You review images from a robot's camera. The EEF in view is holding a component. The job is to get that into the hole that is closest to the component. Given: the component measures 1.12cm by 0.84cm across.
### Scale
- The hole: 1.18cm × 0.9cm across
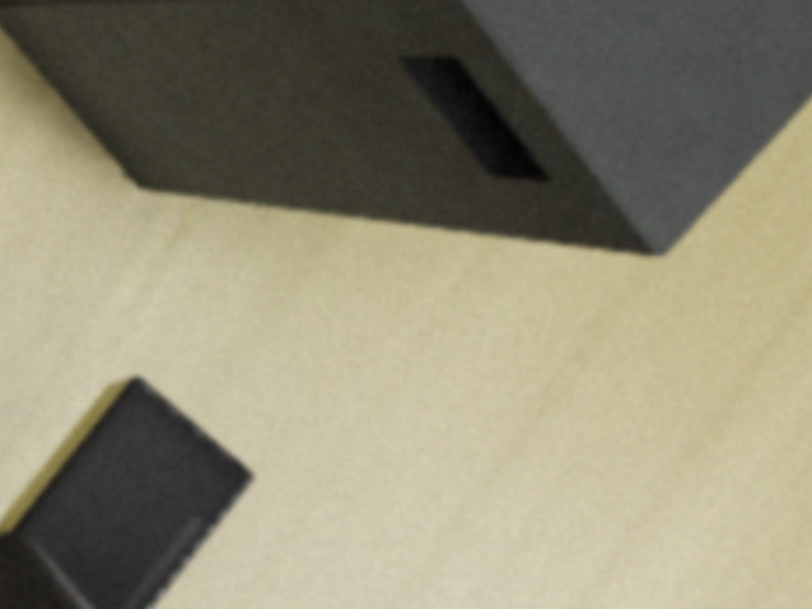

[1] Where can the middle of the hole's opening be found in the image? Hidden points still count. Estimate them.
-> (473, 118)

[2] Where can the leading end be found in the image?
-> (183, 427)

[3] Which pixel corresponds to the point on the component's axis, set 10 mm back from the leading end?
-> (97, 536)

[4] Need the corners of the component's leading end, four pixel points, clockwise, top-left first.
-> (110, 380), (137, 372), (258, 475), (226, 479)

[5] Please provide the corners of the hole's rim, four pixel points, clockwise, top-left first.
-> (395, 56), (456, 56), (552, 182), (490, 176)

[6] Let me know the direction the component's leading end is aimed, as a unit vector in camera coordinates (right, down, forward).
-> [0.61, -0.78, 0.14]

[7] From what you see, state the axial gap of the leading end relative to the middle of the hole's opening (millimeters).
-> 30.3 mm

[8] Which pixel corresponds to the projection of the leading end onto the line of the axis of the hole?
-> (185, 419)

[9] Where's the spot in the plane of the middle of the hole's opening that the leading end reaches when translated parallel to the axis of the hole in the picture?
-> (467, 130)

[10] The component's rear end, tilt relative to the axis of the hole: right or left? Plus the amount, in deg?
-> right, 5°

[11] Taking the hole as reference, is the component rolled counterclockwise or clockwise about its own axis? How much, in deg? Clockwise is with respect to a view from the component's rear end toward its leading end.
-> counterclockwise, 13°

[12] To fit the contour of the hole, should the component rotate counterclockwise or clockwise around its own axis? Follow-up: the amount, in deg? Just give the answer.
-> clockwise, 13°

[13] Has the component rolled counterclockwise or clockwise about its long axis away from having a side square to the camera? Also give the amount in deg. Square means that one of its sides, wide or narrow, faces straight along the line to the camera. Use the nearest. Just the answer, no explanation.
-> clockwise, 10°

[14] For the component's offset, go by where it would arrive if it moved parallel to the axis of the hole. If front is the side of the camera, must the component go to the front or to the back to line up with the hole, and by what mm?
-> To the front, 2.7 mm.

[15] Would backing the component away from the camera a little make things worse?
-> Yes
